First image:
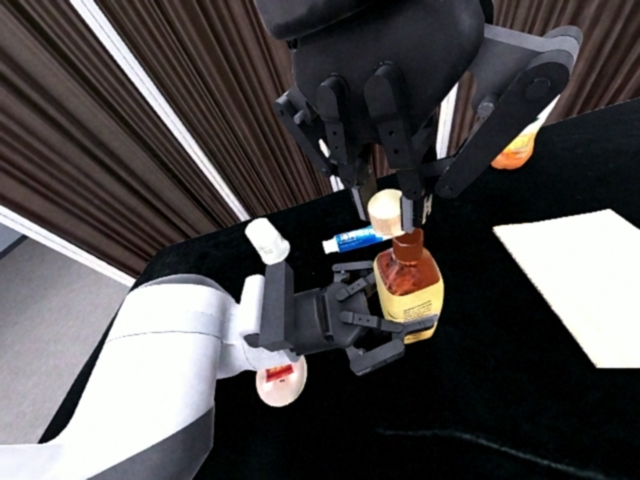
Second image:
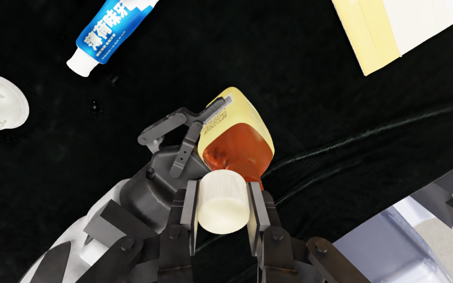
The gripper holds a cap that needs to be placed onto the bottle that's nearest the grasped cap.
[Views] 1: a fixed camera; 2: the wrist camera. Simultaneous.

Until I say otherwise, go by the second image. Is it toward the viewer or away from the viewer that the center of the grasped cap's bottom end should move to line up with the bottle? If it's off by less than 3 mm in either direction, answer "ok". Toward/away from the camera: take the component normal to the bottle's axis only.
away

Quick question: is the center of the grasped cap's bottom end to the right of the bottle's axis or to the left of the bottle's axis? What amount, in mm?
left, 15 mm

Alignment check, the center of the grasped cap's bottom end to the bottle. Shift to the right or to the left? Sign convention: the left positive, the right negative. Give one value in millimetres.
-15

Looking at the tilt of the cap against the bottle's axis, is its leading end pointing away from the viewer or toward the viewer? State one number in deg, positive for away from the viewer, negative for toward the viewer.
-8

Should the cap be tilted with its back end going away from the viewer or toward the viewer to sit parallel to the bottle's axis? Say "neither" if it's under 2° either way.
toward

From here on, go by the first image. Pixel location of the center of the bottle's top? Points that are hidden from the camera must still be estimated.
(407, 234)

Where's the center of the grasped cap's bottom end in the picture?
(391, 222)

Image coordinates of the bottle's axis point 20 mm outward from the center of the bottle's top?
(407, 217)

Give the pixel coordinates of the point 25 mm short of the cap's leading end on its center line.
(387, 203)

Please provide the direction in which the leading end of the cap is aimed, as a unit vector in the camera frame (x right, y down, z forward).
[0.38, 0.53, 0.76]

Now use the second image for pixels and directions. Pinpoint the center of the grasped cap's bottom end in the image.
(223, 187)

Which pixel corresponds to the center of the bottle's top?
(246, 190)

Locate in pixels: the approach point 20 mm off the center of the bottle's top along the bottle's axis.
(250, 208)

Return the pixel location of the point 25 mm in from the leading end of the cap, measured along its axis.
(223, 217)

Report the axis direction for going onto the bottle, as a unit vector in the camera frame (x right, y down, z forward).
[-0.04, -0.38, 0.92]

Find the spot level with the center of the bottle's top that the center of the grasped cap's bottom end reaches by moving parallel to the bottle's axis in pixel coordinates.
(223, 184)

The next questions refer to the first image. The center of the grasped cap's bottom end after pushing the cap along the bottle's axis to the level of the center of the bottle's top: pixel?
(391, 226)

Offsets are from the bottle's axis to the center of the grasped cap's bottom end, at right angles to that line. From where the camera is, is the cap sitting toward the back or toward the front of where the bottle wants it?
back
